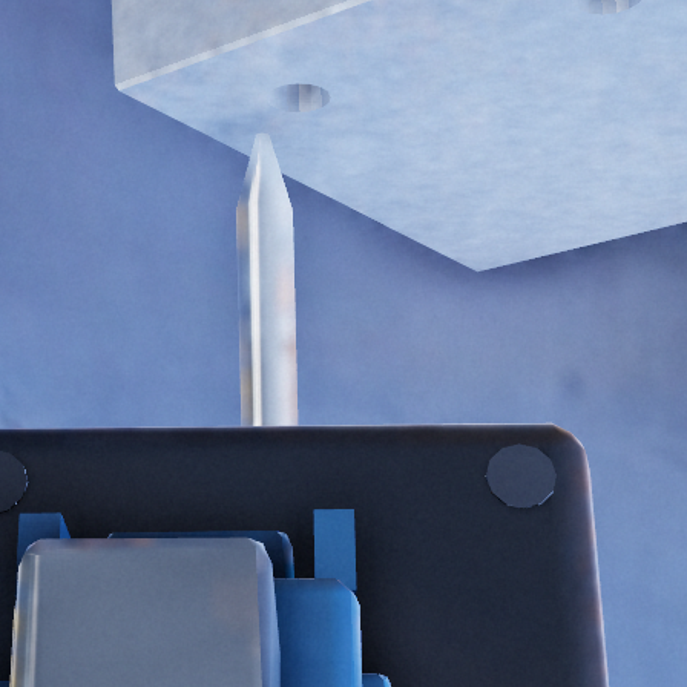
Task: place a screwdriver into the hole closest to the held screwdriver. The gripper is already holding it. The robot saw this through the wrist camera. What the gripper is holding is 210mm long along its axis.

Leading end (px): (262, 135)
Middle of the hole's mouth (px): (298, 98)
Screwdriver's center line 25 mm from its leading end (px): (267, 368)
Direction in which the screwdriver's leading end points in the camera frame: [-0.02, -1.00, 0.04]
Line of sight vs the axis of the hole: 66 degrees
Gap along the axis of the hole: 3 mm
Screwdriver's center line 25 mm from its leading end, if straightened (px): (273, 366)
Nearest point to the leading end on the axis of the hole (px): (299, 122)
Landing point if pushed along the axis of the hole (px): (261, 111)

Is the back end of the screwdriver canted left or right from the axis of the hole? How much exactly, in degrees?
Left, 1 degree

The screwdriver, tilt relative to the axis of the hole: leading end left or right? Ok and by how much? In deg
Right, 1 degree

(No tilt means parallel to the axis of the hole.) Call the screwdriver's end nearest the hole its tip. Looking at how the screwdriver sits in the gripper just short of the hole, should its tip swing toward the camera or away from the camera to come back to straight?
Its tip should swing 2° away from the camera.

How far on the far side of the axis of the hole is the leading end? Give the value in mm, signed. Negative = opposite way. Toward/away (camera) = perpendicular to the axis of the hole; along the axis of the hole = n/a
3

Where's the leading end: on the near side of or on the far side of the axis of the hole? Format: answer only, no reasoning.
Far side
